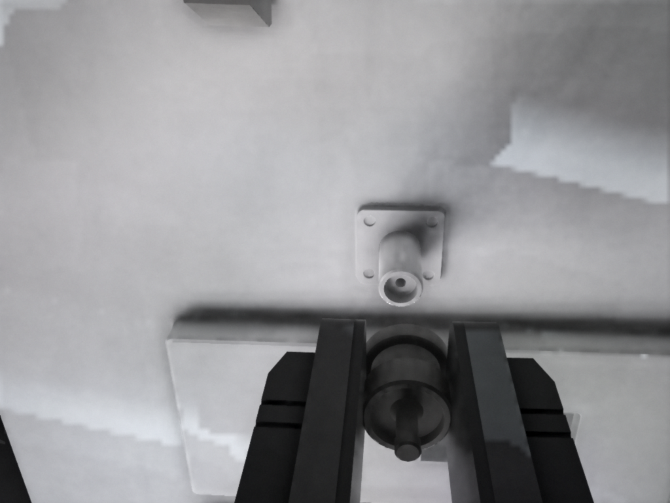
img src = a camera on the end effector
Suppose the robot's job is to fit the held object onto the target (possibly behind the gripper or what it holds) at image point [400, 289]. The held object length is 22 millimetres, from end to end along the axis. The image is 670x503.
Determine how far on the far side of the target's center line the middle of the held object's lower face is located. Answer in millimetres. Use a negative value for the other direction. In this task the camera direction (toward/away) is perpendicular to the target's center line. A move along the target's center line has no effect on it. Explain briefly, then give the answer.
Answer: Leading end at [405, 359], target at [400, 289]
Gap along the axis ≈ 15.0 mm
Pushed straight on, it lands at [403, 308]
Its miss has a component of 19.1 px further from the camera
Scale that way ≈ 4.45 px/mm
Offset = 19.1 / 4.45 = 4.3 mm
So: 4.3
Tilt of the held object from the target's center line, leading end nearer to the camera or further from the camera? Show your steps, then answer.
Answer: If it were straight, the held object would be seen about 39° from end-on
It's seen about 35° from end-on
Its rear end leans 39 - 35 = 4° nearer to the camera, so its leading end points further from the camera
So: further
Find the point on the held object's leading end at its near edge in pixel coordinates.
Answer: [404, 322]
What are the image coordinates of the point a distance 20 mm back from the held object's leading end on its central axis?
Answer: [407, 442]
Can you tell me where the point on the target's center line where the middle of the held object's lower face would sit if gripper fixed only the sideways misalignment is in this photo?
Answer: [401, 339]
